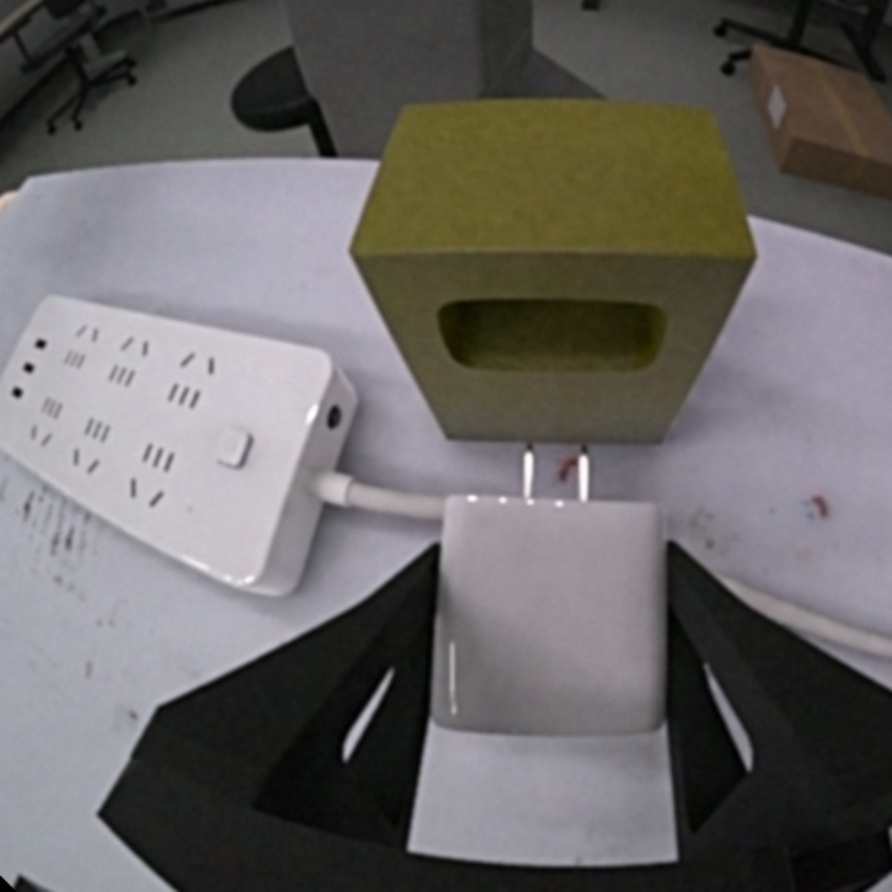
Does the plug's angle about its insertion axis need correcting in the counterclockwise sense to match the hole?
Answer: Yes.
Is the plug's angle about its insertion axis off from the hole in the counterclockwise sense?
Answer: No.
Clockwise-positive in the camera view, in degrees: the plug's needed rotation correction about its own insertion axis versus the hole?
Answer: -4°
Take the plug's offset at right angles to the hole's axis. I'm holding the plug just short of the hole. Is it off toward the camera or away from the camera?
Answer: It's off away from the camera.
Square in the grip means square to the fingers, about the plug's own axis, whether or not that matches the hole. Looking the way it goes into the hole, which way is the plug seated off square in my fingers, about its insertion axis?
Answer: Clockwise
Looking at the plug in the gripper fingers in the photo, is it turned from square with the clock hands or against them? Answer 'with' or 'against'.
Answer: with
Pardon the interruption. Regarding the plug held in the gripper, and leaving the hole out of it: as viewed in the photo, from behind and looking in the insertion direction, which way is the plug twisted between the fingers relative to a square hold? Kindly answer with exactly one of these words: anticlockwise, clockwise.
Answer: clockwise
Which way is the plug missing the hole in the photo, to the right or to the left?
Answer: It's missing it to the right.
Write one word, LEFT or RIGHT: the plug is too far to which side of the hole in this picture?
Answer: RIGHT
